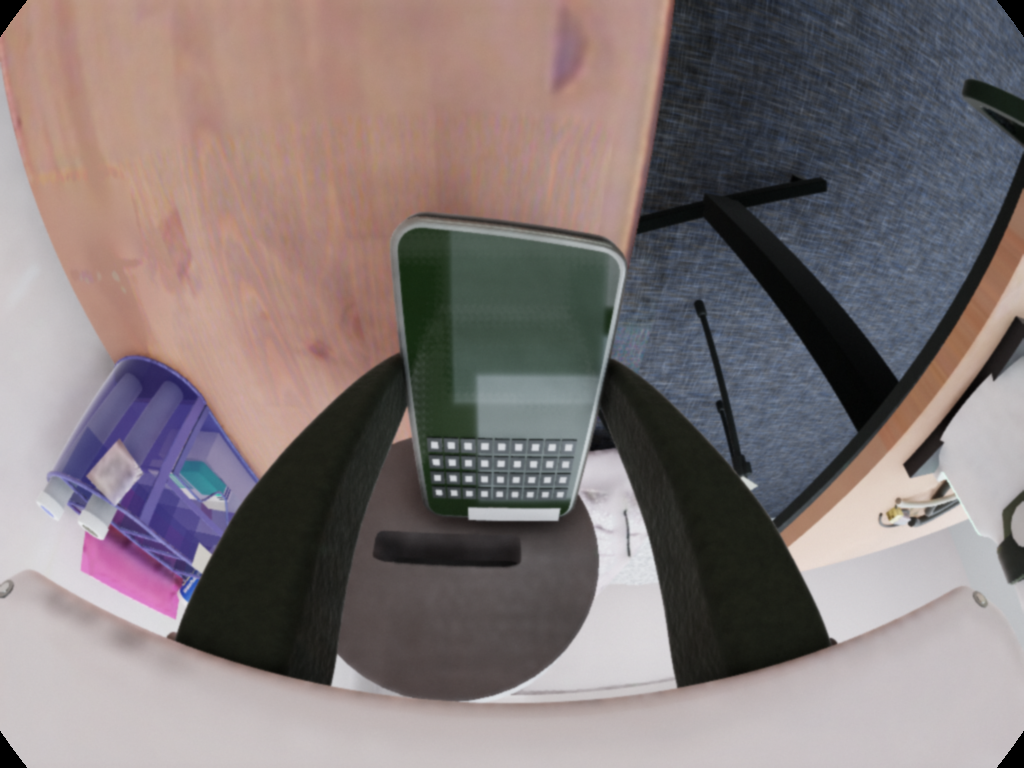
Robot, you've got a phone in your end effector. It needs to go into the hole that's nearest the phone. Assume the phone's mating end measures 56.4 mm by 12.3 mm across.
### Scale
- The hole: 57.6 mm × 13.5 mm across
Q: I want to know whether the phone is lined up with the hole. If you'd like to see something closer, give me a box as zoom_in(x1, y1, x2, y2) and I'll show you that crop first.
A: zoom_in(300, 170, 820, 690)
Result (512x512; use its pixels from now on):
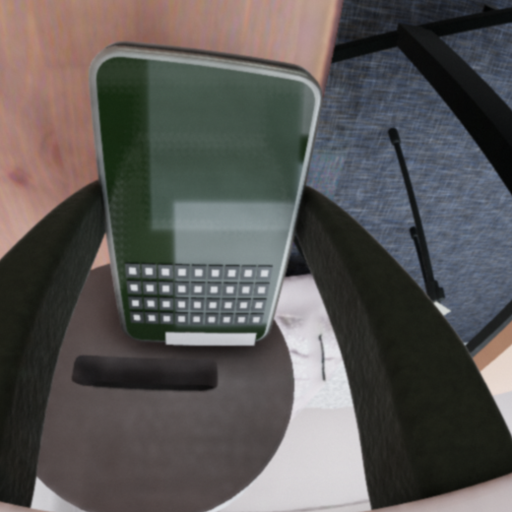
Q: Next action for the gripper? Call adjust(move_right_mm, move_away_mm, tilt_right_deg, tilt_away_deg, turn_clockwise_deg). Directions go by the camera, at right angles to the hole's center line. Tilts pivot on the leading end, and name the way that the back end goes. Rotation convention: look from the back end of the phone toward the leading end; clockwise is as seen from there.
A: adjust(-22.9, -8.2, -4, -13, 1)
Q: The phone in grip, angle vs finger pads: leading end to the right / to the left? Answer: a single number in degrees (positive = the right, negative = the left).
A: 1
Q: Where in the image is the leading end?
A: (197, 335)
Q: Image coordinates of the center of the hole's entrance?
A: (143, 373)
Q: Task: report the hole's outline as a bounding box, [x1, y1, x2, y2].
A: [72, 355, 218, 390]
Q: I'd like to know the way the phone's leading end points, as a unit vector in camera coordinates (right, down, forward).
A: [-0.02, 0.85, 0.53]
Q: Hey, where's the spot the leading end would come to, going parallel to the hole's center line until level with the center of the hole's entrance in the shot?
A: (197, 346)
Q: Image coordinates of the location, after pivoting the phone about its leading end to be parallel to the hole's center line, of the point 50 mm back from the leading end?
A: (194, 254)
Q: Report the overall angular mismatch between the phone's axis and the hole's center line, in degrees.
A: 13°
